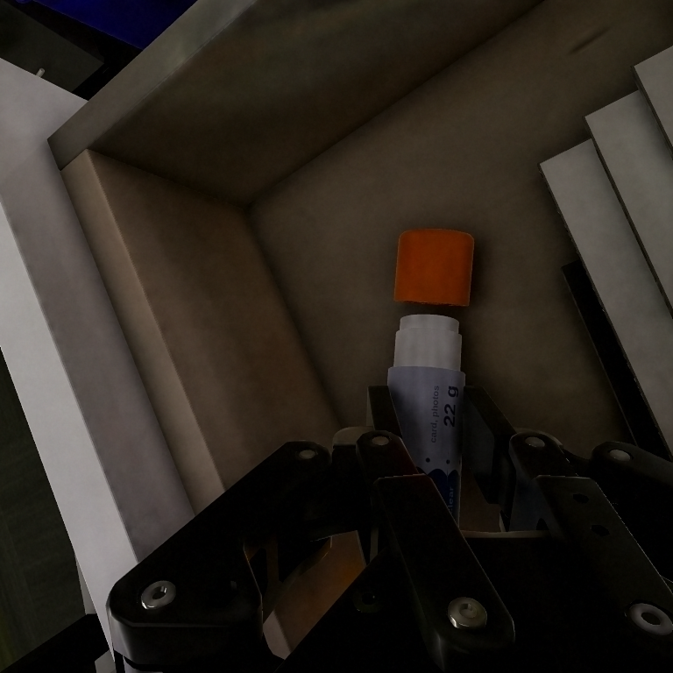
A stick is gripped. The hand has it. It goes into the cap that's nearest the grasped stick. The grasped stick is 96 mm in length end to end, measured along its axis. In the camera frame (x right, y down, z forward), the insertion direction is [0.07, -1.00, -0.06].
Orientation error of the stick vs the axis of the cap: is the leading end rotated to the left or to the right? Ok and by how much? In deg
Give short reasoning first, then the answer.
Leading end at (429, 321)
50 mm back along its center line: (420, 464)
If it were straight, that would be at (417, 458)
The difference has a component of 3.4 px to the right
At about 2.89 px/mm, that's 3.4 / 2.89 = 1.2 mm
Its rear end leans asin(1.2 / 50) = 1° that way, so its leading end points to the left
Answer: 1 deg left
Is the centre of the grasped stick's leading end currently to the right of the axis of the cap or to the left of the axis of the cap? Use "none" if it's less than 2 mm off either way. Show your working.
Leading end at (429, 321), cap at (430, 303)
Gap along the axis ≈ 6.6 mm
Pushed straight in, it lands at (430, 303)
Its miss has a component of 0.0 px to the right
Scale that way ≈ 2.82 px/mm
Offset = 0.0 / 2.82 = 0.0 mm
Answer: none
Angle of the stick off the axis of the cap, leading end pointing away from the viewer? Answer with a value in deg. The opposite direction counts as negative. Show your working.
If it were straight, the stick would be seen about 91° from end-on
It's seen about 77° from end-on
Its rear end leans 91 - 77 = 14° toward the viewer, so its leading end points away from the viewer
Answer: 14
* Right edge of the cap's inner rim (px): (464, 305)
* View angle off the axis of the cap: 89 deg
